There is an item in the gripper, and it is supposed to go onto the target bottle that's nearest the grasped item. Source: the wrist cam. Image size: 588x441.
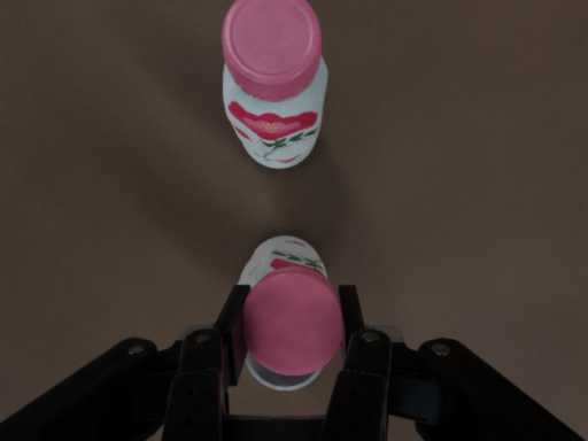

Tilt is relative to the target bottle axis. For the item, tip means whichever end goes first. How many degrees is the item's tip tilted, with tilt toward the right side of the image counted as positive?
5°
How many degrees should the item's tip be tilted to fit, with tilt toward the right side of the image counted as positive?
-5°
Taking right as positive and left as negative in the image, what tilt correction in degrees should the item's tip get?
-5°
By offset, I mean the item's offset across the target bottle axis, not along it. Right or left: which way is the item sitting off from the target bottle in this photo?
right
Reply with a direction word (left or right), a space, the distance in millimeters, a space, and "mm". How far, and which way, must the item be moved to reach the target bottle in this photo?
left 4.0 mm
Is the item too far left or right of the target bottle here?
right
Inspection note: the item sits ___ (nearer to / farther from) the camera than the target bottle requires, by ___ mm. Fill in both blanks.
Nearer to, 14.6 mm
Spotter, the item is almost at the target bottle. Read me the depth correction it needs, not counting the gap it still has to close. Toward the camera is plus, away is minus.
-14.6 mm
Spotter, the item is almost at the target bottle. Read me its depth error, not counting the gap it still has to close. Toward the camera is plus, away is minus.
+14.6 mm
